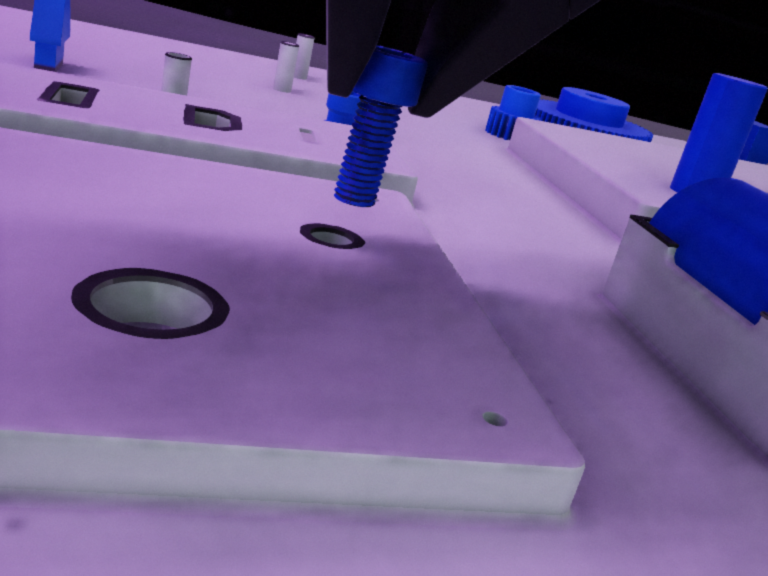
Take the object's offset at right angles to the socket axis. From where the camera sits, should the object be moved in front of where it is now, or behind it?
behind

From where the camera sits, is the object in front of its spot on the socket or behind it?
in front

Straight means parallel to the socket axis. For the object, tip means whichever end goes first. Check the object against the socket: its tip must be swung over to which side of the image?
Right

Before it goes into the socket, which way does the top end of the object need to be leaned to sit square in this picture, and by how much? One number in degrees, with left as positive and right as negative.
2°

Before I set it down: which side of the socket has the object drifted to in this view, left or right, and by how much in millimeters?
Right, 2.7 millimeters
